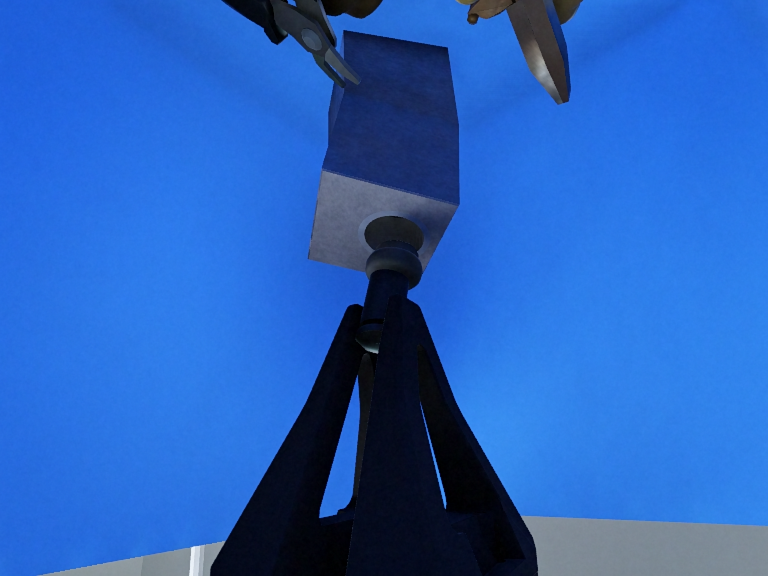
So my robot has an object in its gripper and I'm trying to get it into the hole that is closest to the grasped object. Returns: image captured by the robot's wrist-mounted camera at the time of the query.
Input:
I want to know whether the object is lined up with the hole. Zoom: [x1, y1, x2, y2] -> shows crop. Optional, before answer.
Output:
[320, 190, 470, 340]
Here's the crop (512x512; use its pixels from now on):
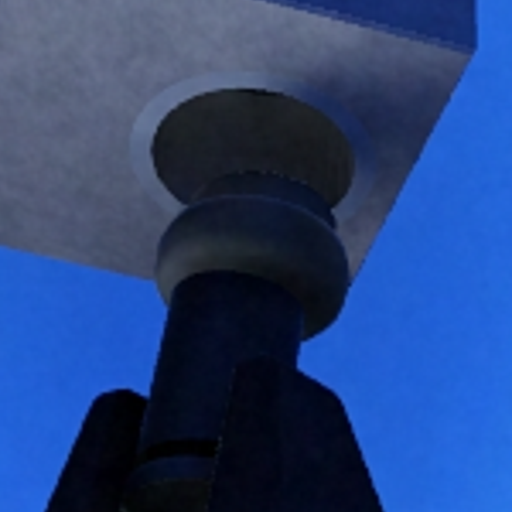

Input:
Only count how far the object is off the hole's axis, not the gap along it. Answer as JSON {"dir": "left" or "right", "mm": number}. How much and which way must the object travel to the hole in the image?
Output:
{"dir": "left", "mm": 2}

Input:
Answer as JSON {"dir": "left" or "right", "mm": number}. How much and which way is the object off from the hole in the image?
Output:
{"dir": "right", "mm": 2}

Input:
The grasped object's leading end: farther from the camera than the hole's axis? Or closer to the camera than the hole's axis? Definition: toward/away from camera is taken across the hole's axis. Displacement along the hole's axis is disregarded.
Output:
Closer

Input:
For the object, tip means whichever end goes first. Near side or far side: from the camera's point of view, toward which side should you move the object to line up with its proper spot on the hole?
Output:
Far side

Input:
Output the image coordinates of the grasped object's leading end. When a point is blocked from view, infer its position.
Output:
(262, 212)

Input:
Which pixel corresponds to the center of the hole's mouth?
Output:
(253, 162)

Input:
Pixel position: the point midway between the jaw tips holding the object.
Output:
(217, 391)

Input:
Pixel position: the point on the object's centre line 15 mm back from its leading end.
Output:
(245, 332)

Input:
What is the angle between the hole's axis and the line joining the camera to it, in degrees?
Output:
47°

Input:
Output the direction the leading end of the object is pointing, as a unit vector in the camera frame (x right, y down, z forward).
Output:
[0.13, -0.80, 0.59]

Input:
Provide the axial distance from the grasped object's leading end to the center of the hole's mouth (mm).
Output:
9 mm

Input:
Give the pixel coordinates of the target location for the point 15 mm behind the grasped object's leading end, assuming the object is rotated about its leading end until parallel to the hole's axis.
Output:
(249, 332)

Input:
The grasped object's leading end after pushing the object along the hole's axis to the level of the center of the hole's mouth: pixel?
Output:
(269, 150)
